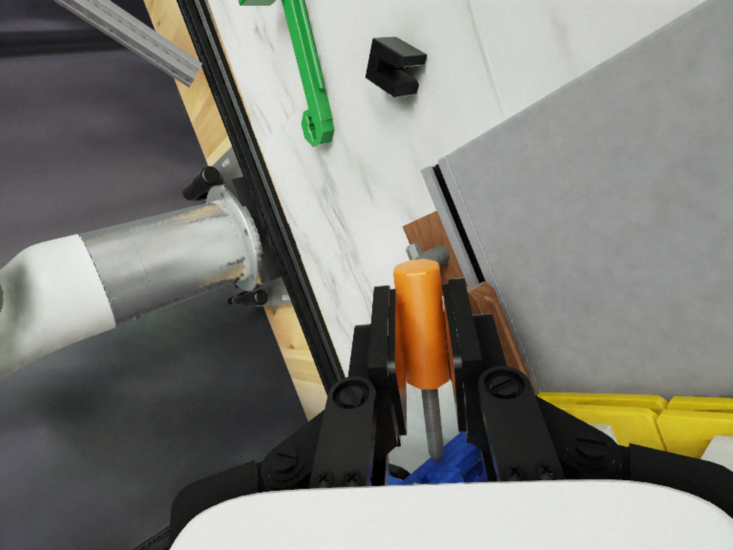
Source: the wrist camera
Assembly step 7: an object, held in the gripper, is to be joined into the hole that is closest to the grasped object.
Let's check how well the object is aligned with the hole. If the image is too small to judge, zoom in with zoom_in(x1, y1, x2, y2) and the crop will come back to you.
zoom_in(380, 390, 510, 520)
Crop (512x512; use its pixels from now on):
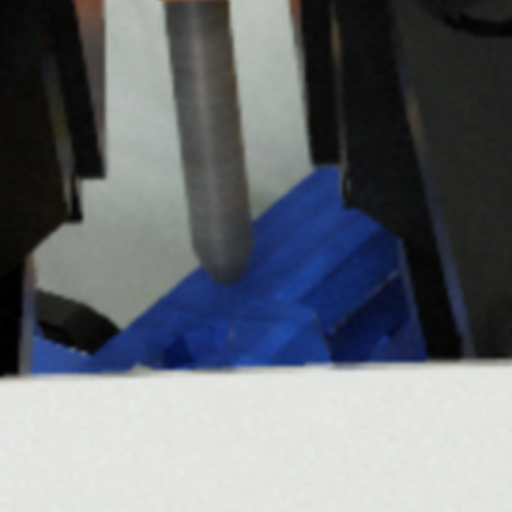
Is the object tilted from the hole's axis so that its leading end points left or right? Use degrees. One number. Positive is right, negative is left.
-13
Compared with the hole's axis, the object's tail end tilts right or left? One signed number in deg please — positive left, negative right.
-13
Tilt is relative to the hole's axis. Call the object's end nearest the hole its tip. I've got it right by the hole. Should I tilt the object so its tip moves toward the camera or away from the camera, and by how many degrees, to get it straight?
Tip toward the camera, 16°
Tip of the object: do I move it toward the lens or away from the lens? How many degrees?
Toward the lens, 16°
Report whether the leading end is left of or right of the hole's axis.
right
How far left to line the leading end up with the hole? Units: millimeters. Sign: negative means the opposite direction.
5.5
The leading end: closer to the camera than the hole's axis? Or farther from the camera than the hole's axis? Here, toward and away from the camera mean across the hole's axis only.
farther
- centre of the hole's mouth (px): [190, 338]
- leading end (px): [226, 276]
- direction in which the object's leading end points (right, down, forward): [0.14, 0.94, 0.30]
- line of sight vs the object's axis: 49°
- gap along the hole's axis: 2.9 mm
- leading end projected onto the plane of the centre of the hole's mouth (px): [237, 303]
